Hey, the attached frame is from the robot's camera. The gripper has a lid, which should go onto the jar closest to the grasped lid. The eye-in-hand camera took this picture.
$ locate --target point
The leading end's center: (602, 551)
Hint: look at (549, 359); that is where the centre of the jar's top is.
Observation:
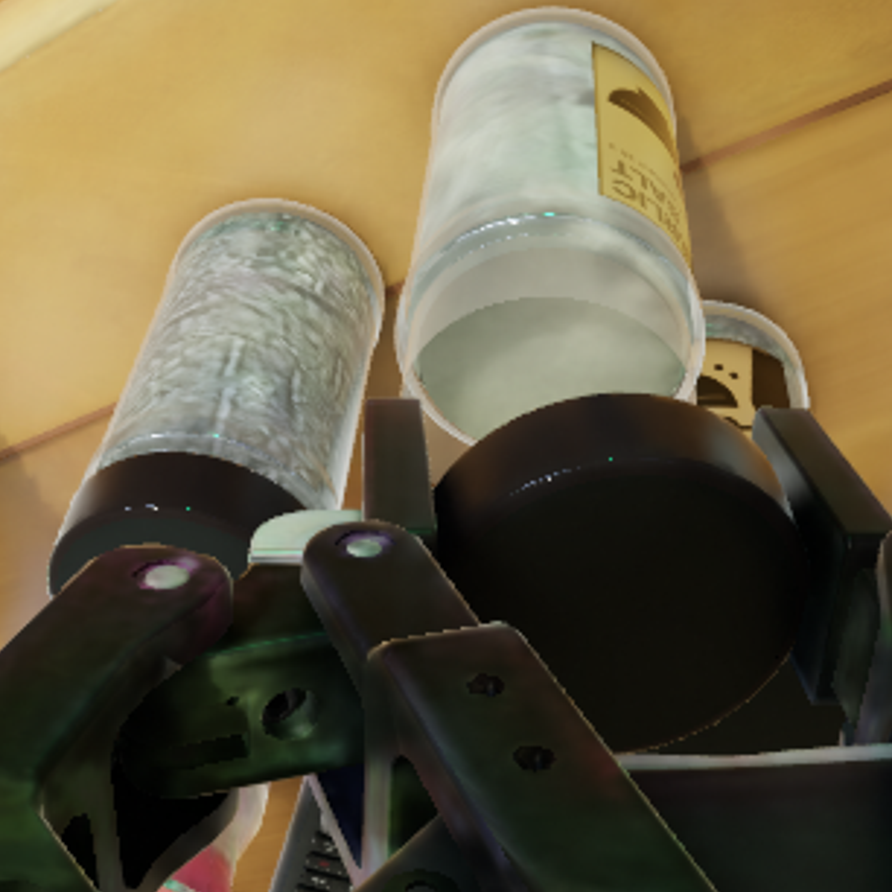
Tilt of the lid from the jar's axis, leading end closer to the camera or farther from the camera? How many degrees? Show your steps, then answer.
If it were straight, the lid would be seen about 45° from end-on
It's seen about 40° from end-on
Its rear end leans 45 - 40 = 5° closer to the camera, so its leading end points farther from the camera
=> 5 degrees farther

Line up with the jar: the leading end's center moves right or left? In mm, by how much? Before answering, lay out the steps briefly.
Leading end at (602, 551), jar at (549, 359)
Gap along the axis ≈ 38.5 mm
Pushed straight on, it lands at (599, 353)
Its miss has a component of 50.4 px right
Scale that way ≈ 7.15 px/mm
Offset = 50.4 / 7.15 = 7.0 mm
=> 7.0 mm left

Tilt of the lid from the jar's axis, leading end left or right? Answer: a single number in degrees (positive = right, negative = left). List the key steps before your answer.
Leading end at (602, 551)
10 mm back along its center line: (614, 607)
If it were straight, that would be at (602, 614)
The difference has a component of 12.6 px right
At about 8.86 px/mm, that's 12.6 / 8.86 = 1.4 mm
Its rear end leans asin(1.4 / 10) = 8° that way, so its leading end points left
=> -8

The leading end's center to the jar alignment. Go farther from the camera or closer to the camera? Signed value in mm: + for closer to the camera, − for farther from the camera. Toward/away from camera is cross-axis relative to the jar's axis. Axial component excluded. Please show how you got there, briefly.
Leading end at (602, 551), jar at (549, 359)
Gap along the axis ≈ 38.5 mm
Pushed straight on, it lands at (599, 353)
Its miss has a component of 6.4 px closer to the camera
Scale that way ≈ 5.71 px/mm
Offset = 6.4 / 5.71 = 1.1 mm
=> -1.1
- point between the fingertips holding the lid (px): (581, 470)
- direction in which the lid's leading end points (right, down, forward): [0.00, -0.54, 0.84]
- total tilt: 10 degrees
